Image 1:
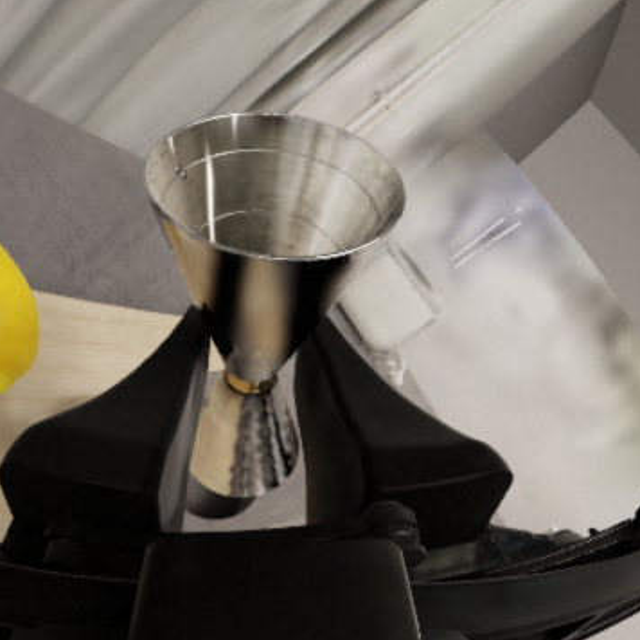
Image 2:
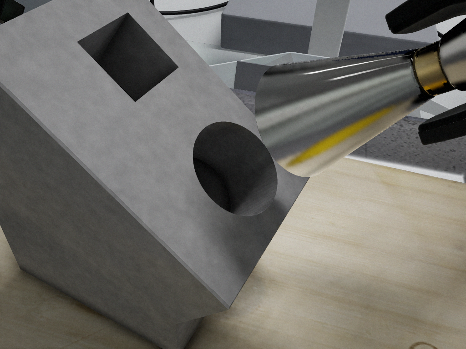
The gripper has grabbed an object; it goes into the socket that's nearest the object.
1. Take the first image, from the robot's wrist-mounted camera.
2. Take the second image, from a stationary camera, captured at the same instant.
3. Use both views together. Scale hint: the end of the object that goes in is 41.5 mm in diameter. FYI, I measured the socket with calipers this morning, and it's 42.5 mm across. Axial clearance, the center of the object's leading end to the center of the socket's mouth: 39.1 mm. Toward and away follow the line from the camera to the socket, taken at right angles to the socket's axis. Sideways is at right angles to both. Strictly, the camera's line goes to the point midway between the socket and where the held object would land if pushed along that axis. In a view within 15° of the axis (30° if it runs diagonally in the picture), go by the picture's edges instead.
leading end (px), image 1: (240, 444)
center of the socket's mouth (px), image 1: (212, 472)
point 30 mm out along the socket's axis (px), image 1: (229, 449)
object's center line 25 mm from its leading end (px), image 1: (245, 412)
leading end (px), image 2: (298, 119)
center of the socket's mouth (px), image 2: (237, 167)
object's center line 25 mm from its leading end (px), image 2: (356, 98)
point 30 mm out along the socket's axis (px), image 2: (283, 136)
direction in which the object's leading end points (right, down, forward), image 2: [-0.62, 0.17, 0.77]
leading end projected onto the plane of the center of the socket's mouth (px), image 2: (236, 162)
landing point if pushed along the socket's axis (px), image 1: (217, 475)
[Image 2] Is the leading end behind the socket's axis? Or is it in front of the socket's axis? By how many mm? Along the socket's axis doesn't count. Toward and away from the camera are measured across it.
behind, 1 mm
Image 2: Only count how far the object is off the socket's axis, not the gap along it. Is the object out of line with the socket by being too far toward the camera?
No
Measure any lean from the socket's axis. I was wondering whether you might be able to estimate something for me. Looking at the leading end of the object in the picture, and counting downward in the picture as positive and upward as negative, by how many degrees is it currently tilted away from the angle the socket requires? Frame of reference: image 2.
-11°
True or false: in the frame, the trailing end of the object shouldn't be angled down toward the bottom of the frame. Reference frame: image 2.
True
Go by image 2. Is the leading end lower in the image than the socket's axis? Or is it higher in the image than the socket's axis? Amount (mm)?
higher, 2 mm
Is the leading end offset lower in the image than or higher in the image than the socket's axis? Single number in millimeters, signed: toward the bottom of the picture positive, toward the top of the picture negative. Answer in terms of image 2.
-2
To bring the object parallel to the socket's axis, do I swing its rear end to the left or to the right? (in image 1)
right
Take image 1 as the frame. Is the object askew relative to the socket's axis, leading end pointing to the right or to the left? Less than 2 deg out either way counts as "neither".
right
